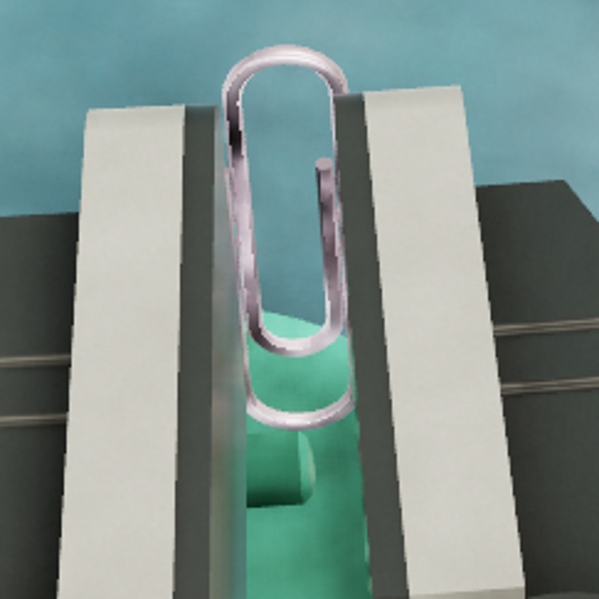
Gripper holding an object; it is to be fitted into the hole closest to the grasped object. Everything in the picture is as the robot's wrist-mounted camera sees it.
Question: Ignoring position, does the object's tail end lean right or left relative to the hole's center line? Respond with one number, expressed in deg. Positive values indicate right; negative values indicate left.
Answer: -1.0
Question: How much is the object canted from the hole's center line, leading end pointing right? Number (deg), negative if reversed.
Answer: 1.0
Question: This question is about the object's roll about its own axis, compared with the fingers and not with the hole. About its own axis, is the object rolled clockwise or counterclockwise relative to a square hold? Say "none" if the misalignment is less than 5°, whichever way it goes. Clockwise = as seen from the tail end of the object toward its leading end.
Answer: none
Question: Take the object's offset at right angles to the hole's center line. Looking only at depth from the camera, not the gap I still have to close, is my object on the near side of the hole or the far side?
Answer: It's on the far side.
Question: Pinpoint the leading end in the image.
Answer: [304, 427]
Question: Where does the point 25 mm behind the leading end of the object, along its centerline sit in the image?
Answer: [276, 105]
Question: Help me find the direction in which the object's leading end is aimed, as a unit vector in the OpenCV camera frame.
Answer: [0.04, 0.68, 0.73]
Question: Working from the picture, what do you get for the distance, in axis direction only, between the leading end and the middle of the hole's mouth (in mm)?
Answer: 1.4 mm
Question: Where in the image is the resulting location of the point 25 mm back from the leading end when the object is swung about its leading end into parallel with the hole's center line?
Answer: [284, 104]
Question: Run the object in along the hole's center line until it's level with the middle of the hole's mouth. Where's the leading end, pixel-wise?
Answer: [305, 443]
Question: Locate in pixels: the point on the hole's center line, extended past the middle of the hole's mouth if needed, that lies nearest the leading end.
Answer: [206, 457]
